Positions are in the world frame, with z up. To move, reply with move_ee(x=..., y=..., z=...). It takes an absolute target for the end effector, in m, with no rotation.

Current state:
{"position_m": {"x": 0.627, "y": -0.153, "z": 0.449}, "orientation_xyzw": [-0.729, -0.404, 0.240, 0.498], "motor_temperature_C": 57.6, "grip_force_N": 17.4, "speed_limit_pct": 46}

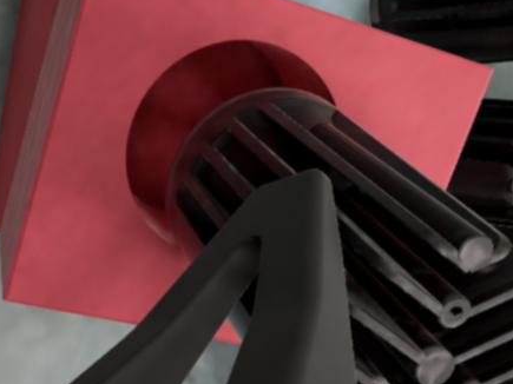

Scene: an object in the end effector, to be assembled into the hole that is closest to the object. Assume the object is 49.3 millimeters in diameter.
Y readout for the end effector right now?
-0.153 m
